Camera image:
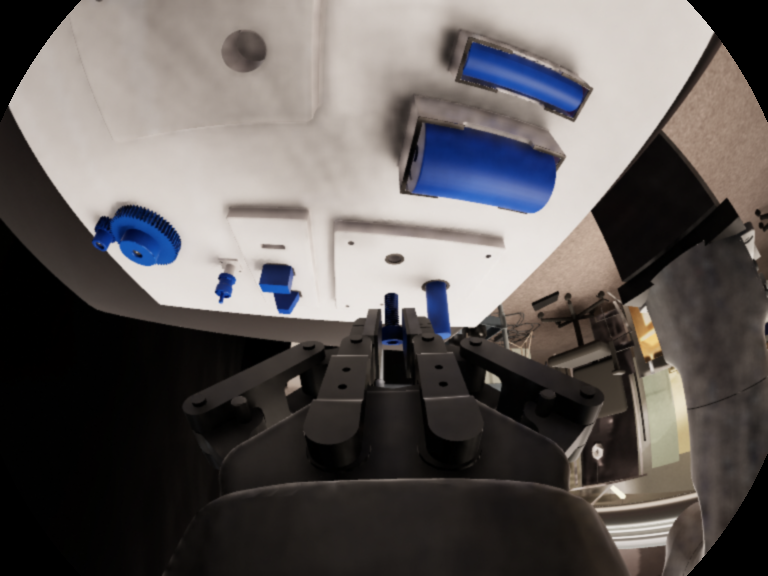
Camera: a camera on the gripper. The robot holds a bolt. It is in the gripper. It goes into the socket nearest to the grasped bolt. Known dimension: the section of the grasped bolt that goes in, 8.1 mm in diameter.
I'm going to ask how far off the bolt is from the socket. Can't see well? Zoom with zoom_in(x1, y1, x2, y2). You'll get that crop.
zoom_in(310, 210, 470, 370)
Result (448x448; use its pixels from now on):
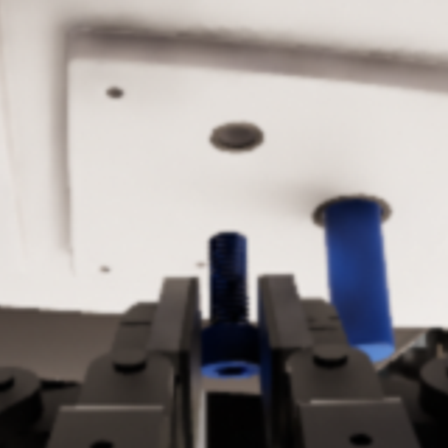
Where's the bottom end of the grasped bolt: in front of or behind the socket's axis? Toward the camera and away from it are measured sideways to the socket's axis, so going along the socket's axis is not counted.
in front
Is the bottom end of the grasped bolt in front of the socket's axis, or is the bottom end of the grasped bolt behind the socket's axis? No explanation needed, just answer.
in front
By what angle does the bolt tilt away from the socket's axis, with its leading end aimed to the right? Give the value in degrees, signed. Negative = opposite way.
-1
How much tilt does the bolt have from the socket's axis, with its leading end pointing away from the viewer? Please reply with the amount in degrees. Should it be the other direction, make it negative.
-3
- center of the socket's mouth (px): (237, 138)
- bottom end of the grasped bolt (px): (227, 238)
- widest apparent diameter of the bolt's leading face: 39 px
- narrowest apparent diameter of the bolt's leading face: 16 px
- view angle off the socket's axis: 56°
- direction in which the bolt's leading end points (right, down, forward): [-0.01, -0.90, 0.44]
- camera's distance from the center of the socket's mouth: 18.8 cm
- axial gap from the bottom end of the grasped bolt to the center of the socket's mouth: 29.5 mm
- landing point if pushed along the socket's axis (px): (226, 122)
